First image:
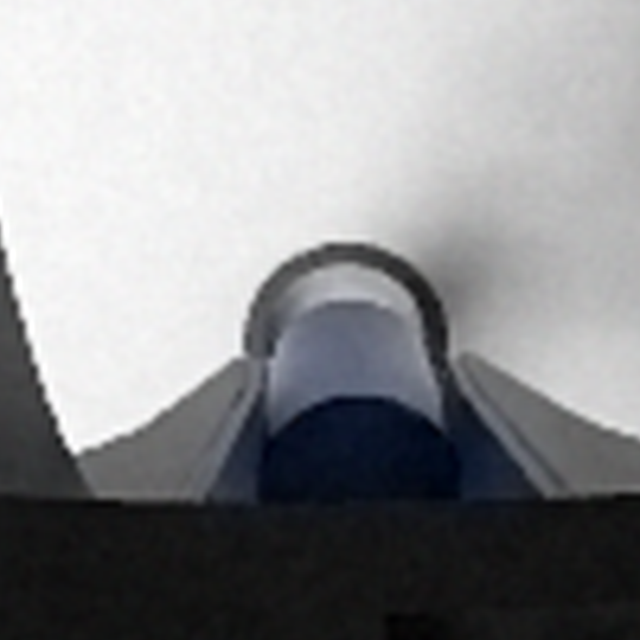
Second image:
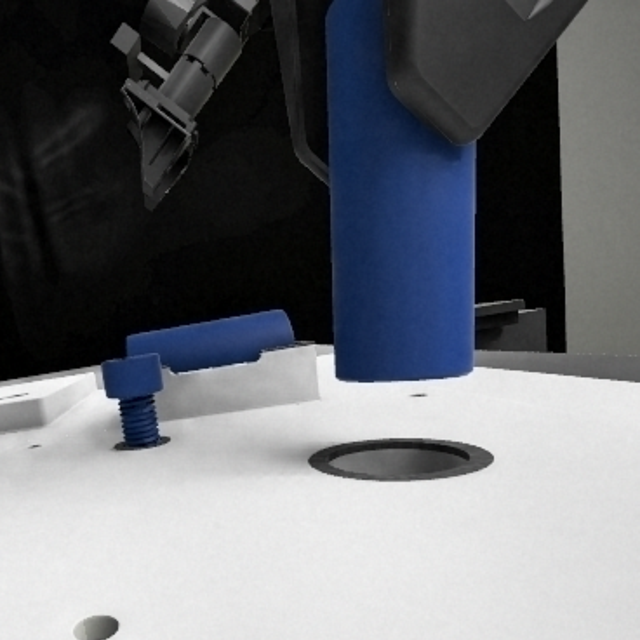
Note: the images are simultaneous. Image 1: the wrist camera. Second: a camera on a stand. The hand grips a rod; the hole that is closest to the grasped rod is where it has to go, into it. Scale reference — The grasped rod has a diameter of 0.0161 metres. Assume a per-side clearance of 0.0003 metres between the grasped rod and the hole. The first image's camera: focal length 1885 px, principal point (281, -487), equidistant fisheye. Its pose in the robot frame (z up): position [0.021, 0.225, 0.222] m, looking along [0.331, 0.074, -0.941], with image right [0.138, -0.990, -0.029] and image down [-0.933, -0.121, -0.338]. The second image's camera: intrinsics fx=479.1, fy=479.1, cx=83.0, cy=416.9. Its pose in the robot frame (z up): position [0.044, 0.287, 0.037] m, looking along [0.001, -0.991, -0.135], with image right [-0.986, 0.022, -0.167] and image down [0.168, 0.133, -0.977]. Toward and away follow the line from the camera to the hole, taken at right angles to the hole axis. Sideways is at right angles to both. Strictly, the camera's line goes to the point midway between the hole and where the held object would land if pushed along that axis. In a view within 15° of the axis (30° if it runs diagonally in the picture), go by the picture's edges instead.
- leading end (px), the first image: (349, 374)
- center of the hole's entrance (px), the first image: (345, 341)
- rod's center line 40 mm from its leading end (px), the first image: (356, 466)
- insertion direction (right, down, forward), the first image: [0.03, 0.34, 0.94]
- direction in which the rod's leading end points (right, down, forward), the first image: [0.02, 0.26, 0.97]
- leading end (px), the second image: (399, 377)
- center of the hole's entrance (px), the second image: (392, 456)
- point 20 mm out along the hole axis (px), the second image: (381, 315)
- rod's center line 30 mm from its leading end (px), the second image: (397, 152)
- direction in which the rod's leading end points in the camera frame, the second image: [0.09, 0.99, 0.12]
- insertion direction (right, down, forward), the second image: [0.17, 0.98, 0.13]
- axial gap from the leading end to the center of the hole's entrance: 11.0 mm
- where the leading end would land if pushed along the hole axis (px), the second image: (405, 453)
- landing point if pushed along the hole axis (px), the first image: (349, 362)
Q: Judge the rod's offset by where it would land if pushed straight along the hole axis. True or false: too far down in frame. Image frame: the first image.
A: True
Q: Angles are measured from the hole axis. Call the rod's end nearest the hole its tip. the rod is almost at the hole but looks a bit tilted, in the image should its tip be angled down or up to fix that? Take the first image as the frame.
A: its tip should be angled down.
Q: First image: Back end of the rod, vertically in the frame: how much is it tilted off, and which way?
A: 5°, down
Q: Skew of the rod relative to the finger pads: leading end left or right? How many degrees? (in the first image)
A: 0°
